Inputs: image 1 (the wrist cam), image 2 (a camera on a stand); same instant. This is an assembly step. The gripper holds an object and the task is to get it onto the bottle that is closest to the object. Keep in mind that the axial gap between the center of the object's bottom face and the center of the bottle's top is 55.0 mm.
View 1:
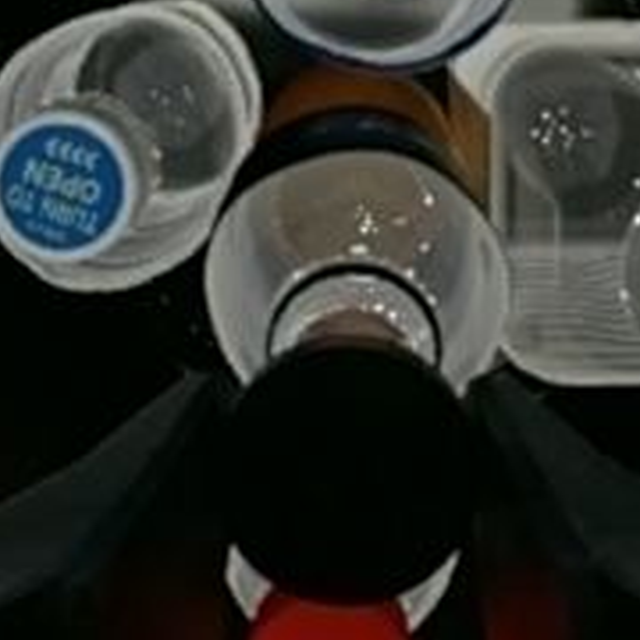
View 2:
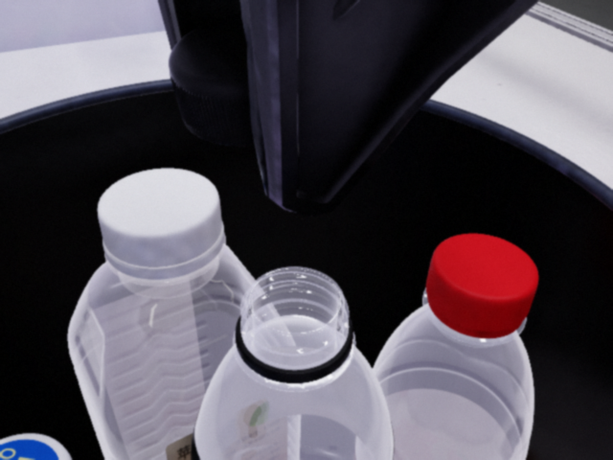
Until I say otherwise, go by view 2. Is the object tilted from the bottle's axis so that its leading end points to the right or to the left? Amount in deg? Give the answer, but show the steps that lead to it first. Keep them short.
Leading end at (261,99)
10 mm back along its center line: (252,49)
If it were straight, that would be at (260,47)
The difference has a component of 8.3 px to the left
At about 5.7 px/mm, that's 8.3 / 5.7 = 1.5 mm
Its back end leans asin(1.5 / 10) = 9° that way, so its leading end points to the right
Answer: 9 degrees right
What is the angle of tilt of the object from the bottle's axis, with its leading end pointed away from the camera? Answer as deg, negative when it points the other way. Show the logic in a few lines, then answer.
Leading end at (261,99)
10 mm back along its center line: (252,49)
If it were straight, that would be at (260,47)
The difference has a component of 1.7 px nearer to the camera
At about 2.13 px/mm, that's 1.7 / 2.13 = 0.8 mm
Its back end leans asin(0.8 / 10) = 5° that way, so its leading end points further from the camera
Answer: 5
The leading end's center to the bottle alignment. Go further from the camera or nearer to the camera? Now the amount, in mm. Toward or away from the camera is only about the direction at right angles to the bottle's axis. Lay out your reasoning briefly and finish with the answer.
View 2: leading end at (261,99), bottle at (295,298)
View 1: leading end at (348,459), bottle at (351,373)
Let g be the gap along the axis, d the offset away from view 2's camera, and s the offset to the right in view 2
s ≈ -6.9 mm
In view 2 it looks 36.8 mm out along the axis: 0.71 g + 0.7 d + 0.02 s = 36.8
In view 1 it looks 0.2 mm across the axis (right is positive): 0.9 d - 0.43 s = 0.2
Solving: g = 55.1 mm, d = -3.1 mm
Answer: 3.1 mm further
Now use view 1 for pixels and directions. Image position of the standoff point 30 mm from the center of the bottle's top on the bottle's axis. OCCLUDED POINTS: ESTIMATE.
(347,440)
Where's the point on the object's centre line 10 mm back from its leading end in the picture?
(346,479)
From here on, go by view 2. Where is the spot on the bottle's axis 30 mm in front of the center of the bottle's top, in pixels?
(296,200)
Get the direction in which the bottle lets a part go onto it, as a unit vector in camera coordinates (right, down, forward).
[-0.02, 0.79, 0.61]
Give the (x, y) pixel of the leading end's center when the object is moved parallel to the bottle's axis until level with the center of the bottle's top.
(267,307)
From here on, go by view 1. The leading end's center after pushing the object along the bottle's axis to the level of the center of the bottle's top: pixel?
(356,329)
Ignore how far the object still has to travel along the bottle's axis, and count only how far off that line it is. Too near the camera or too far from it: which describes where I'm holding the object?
Too near the camera.
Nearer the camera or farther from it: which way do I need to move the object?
Farther from it.
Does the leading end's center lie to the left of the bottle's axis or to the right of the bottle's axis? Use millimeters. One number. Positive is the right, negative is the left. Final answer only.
0.2
